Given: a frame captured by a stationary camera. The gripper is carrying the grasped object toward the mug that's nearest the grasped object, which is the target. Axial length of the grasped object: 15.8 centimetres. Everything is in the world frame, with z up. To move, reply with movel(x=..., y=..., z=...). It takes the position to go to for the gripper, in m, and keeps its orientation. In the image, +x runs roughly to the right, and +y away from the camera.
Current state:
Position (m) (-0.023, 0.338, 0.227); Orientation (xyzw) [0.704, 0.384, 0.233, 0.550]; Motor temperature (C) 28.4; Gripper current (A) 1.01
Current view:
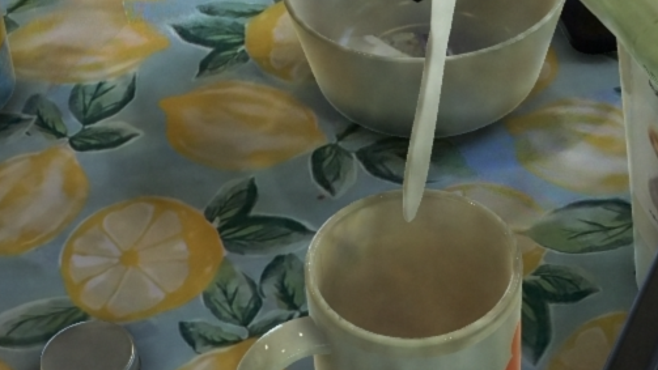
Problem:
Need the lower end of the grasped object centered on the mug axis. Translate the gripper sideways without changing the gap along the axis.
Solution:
movel(x=-0.020, y=0.325, z=0.227)
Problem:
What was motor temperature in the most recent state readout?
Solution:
28.4 C
